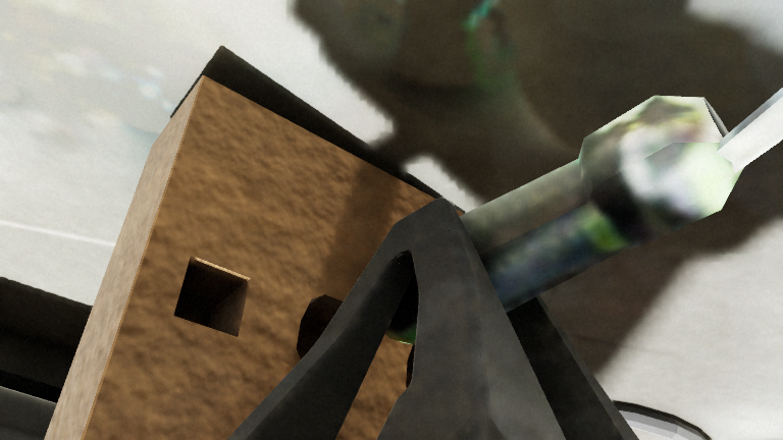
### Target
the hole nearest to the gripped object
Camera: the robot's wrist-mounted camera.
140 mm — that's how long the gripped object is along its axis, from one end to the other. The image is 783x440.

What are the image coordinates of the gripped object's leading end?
x=391, y=313

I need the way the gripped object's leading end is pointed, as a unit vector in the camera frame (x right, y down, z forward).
[-0.69, 0.48, 0.54]

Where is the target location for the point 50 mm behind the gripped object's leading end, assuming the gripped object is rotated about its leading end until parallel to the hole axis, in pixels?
x=565, y=220

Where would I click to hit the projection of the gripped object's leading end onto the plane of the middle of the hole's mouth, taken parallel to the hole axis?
x=332, y=344

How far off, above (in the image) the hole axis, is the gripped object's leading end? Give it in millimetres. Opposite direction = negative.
-0.4

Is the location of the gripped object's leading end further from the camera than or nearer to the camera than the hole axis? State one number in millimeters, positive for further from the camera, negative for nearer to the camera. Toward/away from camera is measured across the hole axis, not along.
-1.7

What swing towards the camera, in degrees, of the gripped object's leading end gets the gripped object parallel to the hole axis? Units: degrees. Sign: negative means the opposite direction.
-10

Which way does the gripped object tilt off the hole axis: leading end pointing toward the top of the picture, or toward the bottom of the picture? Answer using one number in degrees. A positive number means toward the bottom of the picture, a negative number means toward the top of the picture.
1

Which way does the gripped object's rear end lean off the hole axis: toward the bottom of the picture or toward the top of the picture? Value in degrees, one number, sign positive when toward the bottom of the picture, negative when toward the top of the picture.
-1

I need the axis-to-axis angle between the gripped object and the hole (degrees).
10°

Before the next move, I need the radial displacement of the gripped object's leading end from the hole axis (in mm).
1.7 mm
